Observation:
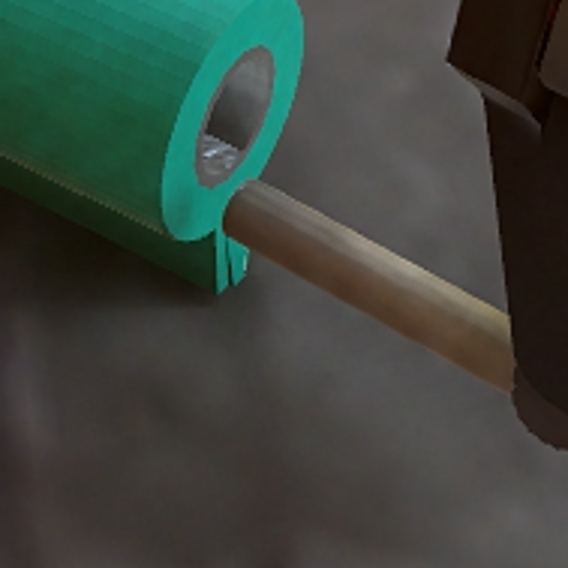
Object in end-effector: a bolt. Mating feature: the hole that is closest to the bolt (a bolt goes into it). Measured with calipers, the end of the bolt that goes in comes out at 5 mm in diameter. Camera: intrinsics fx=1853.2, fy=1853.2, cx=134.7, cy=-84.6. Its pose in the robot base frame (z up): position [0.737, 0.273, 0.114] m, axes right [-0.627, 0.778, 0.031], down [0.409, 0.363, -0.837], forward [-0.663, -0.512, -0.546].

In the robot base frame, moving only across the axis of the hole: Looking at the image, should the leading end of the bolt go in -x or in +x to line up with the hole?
-x

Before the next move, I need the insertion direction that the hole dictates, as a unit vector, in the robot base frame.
[0.08, -1.00, 0.00]

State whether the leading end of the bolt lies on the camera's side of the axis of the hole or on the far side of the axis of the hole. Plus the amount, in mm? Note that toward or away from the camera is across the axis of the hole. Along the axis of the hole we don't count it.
camera's side, 2 mm

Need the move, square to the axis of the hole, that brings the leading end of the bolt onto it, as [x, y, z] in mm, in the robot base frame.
[-5.5, -0.4, 3.1]

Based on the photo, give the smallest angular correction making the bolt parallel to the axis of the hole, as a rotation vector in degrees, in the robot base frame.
[3, 0, 2]

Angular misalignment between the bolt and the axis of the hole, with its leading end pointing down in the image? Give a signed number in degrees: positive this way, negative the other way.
-3

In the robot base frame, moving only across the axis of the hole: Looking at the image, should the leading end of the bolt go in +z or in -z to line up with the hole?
+z

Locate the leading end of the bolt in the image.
[237, 204]

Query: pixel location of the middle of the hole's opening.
[235, 117]

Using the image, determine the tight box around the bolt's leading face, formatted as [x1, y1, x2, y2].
[218, 175, 255, 233]

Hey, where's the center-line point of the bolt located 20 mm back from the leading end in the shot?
[469, 333]

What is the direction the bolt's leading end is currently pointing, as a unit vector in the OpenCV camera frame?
[-0.81, -0.39, 0.45]

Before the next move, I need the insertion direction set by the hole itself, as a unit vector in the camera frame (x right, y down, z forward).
[-0.82, -0.33, 0.46]

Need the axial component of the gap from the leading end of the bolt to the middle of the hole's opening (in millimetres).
4 mm

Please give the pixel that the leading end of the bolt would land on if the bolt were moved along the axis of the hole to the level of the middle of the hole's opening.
[195, 185]

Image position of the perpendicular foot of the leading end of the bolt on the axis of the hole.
[277, 135]
